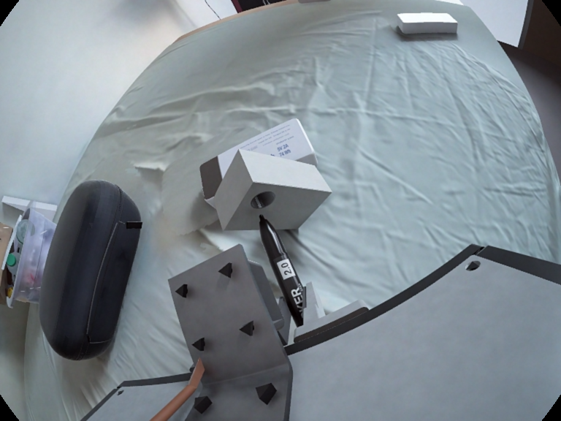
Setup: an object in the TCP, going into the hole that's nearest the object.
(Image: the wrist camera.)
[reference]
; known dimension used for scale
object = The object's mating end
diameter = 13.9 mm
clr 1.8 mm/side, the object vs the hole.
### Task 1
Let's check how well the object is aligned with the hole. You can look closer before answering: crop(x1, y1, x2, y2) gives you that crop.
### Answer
crop(220, 170, 320, 270)
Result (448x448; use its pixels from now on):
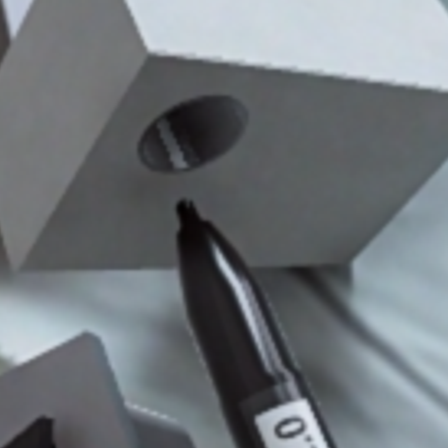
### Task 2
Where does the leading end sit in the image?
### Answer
(181, 198)
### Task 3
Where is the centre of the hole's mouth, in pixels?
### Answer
(193, 135)
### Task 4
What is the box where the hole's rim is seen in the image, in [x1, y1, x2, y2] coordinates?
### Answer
[143, 99, 242, 169]
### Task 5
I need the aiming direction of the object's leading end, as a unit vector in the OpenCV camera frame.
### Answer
[-0.38, -0.81, 0.45]
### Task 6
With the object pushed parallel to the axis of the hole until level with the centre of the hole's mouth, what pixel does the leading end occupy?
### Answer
(175, 184)
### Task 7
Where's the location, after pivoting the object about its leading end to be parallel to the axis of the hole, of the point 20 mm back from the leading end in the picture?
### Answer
(222, 294)
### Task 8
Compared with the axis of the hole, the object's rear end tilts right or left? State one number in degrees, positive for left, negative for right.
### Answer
+1
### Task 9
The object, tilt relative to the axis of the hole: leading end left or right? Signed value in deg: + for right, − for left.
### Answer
+1
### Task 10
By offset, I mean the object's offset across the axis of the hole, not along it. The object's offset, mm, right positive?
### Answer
-6 mm
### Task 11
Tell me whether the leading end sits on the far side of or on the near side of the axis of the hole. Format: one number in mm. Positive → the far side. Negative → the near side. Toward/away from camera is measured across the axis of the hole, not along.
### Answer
+12
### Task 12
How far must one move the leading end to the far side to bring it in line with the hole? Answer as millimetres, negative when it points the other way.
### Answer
-12
